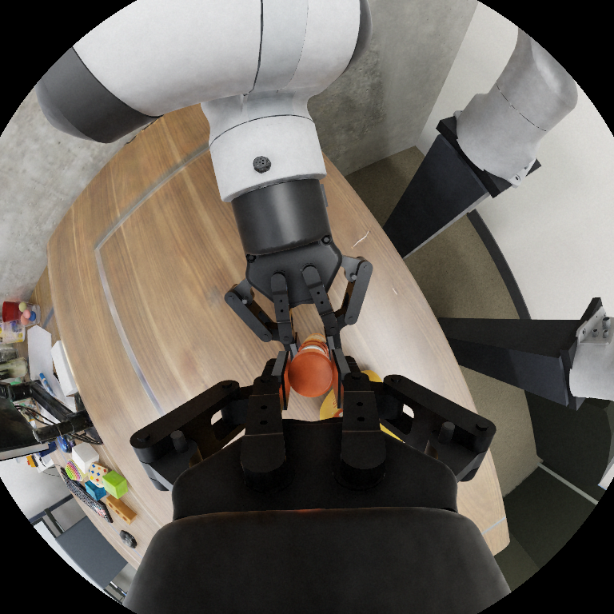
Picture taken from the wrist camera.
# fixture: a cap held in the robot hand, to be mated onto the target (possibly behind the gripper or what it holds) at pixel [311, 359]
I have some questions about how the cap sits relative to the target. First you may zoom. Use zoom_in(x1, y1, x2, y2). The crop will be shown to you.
zoom_in(270, 330, 370, 430)
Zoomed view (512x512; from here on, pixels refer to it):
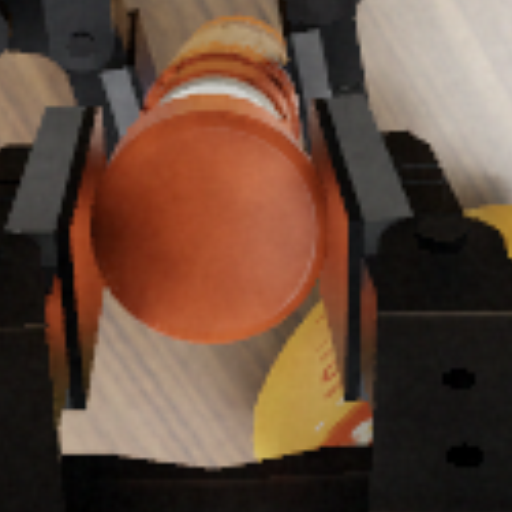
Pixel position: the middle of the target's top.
(212, 149)
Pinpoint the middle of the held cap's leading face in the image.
(208, 195)
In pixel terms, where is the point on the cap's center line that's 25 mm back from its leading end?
(210, 232)
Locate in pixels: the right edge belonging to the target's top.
(285, 149)
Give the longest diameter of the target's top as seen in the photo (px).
144 px
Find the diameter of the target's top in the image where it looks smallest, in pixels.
139 px
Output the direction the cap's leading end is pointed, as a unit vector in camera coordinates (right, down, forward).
[0.01, 0.09, 1.00]
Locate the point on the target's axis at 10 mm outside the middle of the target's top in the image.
(208, 161)
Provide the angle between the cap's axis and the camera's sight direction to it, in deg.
9.5 degrees
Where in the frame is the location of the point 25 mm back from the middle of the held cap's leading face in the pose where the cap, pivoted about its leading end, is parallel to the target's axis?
(192, 244)
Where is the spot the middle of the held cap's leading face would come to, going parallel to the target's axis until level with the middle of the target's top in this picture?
(222, 149)
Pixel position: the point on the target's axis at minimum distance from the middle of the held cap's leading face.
(196, 194)
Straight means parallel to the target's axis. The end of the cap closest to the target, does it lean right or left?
It leans left.
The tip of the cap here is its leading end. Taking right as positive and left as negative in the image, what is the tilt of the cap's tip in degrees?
-4.5°
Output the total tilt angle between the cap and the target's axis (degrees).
5.6 degrees
